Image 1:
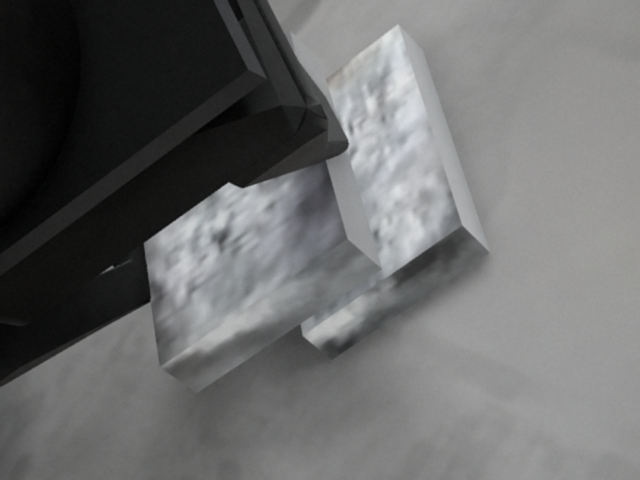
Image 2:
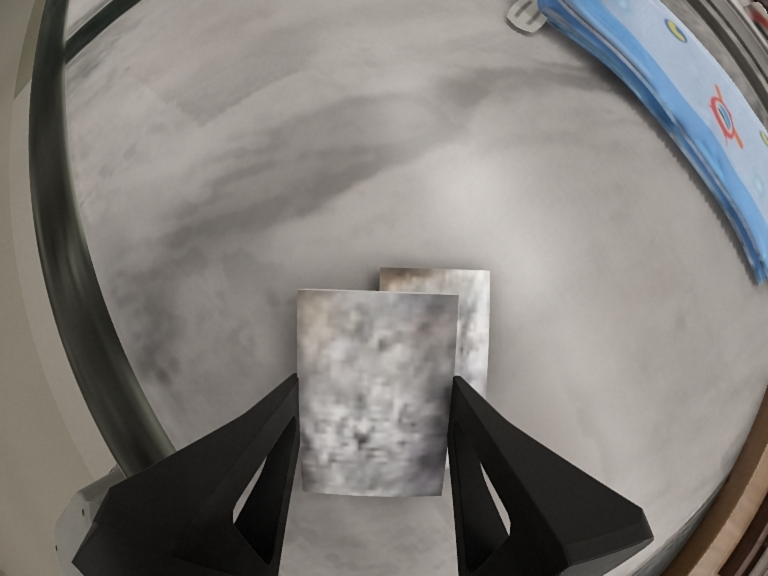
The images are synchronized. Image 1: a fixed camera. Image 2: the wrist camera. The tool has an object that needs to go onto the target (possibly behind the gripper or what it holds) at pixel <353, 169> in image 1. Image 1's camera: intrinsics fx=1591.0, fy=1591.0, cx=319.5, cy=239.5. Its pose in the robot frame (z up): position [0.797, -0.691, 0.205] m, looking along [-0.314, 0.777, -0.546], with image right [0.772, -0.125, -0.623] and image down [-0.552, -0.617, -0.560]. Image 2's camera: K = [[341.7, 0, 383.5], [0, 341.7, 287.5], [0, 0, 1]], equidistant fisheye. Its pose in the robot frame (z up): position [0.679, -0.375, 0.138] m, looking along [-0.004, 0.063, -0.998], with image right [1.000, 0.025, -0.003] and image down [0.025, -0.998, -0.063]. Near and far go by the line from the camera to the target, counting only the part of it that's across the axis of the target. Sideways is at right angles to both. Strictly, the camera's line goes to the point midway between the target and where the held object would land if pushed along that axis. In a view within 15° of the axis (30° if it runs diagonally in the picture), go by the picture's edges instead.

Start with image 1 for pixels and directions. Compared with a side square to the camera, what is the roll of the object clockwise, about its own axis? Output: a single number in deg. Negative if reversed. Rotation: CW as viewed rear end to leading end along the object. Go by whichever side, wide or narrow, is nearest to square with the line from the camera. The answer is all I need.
24
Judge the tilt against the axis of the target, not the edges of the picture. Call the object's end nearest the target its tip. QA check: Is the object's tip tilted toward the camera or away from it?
The tip is tilted 5° away from the camera.
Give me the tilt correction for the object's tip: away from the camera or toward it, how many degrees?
Toward the camera, 5°
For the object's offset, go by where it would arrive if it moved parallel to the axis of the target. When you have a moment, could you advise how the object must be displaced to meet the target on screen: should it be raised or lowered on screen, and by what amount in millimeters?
Raised, 22.4 mm
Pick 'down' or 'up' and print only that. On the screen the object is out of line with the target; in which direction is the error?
down
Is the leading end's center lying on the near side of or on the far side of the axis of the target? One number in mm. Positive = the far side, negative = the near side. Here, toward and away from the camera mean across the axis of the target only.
2.4
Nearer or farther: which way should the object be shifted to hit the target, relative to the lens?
Nearer
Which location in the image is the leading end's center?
[261, 218]
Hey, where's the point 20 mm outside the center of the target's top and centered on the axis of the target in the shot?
[298, 116]
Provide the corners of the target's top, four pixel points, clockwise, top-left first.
[264, 124], [399, 22], [463, 224], [301, 337]
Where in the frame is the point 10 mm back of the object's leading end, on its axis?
[234, 194]
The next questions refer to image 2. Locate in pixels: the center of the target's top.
[433, 374]
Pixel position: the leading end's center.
[375, 393]
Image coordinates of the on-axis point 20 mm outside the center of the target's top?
[442, 386]
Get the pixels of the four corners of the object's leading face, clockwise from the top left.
[305, 288], [450, 293], [436, 478], [308, 474]
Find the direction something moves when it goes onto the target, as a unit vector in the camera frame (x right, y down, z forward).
[0.00, 0.06, 1.00]
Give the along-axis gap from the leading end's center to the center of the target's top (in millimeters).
7.8
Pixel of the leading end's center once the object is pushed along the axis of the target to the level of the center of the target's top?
[375, 388]
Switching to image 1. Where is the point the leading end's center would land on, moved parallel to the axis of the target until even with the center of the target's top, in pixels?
[283, 237]
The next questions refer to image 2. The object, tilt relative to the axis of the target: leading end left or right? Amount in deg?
1° left
